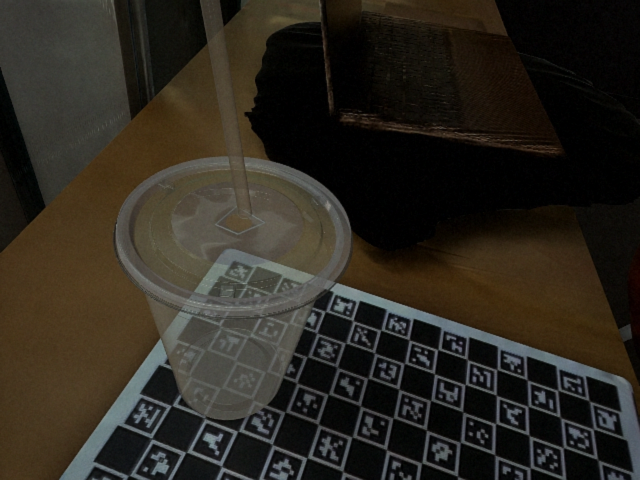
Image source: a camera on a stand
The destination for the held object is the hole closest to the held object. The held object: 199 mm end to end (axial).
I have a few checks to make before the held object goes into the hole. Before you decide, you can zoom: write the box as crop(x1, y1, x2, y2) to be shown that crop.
crop(150, 140, 270, 260)
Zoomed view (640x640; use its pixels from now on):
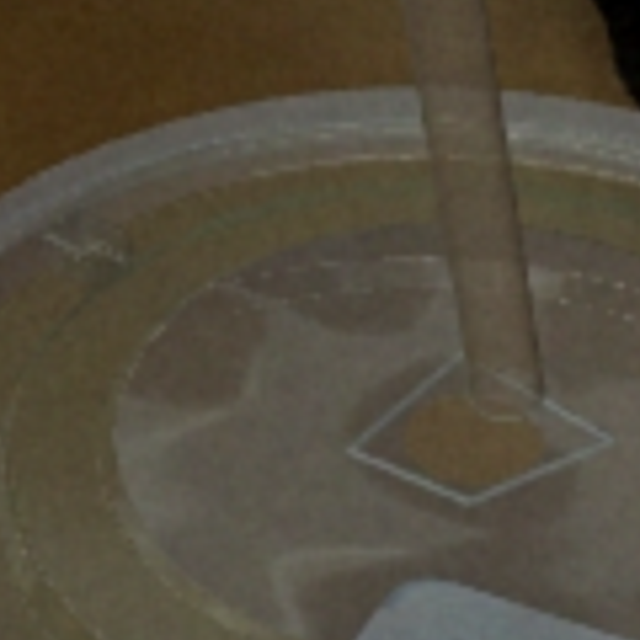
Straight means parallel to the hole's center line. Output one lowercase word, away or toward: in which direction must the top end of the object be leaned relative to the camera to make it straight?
away
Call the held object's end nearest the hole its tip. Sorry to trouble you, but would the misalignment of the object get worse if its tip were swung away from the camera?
Yes
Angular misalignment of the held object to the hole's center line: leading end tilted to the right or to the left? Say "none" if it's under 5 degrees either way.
Right
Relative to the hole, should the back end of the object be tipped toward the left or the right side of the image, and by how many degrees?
Toward the right side, 8.4 degrees
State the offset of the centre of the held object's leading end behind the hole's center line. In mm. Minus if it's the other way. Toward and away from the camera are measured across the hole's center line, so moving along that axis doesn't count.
0.9
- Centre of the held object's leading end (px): (509,396)
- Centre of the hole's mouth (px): (486,423)
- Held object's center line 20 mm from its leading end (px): (476,201)
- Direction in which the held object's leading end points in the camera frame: [0.01, 0.70, 0.71]
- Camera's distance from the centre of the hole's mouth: 20.9 cm
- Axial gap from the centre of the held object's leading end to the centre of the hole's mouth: 2.3 mm
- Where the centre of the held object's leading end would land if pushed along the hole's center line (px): (508,417)
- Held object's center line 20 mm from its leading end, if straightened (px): (516,195)
